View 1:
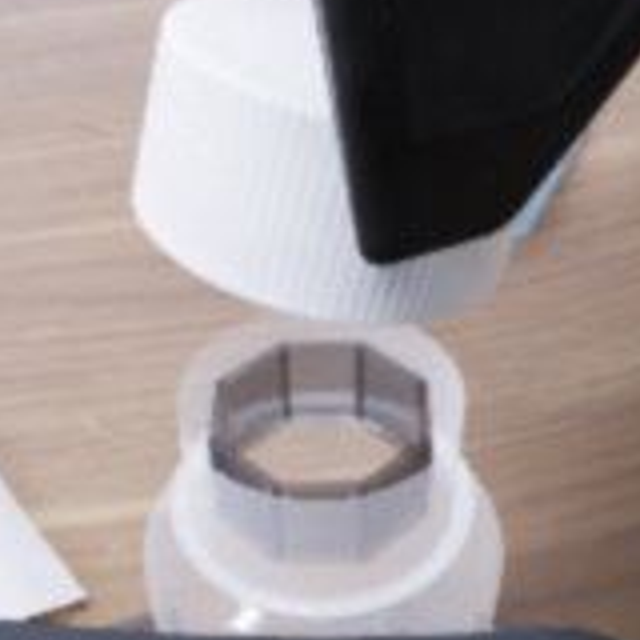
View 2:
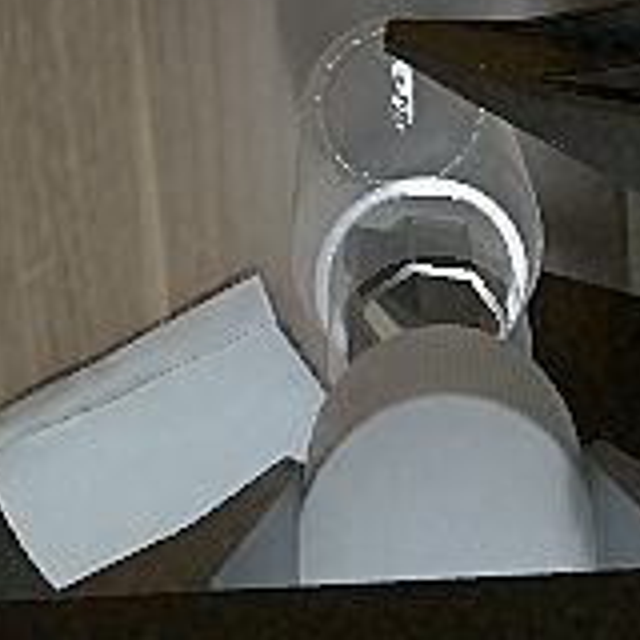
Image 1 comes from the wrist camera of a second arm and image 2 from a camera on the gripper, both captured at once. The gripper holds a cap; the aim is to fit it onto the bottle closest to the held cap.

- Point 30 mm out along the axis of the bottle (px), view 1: [318, 180]
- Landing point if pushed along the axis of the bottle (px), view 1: [322, 409]
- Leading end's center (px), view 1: [320, 221]
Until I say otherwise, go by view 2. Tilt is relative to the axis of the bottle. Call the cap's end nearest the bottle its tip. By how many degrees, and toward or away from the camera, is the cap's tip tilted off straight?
14.2 degrees, away from the camera.
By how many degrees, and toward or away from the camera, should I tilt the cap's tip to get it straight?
14.2 degrees, toward the camera.
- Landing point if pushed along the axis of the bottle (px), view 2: [428, 339]
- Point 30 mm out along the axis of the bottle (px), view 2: [446, 503]
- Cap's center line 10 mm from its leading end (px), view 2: [446, 520]
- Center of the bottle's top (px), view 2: [428, 340]
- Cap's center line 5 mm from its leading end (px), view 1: [331, 175]
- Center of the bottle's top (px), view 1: [321, 409]
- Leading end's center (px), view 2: [443, 473]
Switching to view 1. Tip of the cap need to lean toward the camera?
No
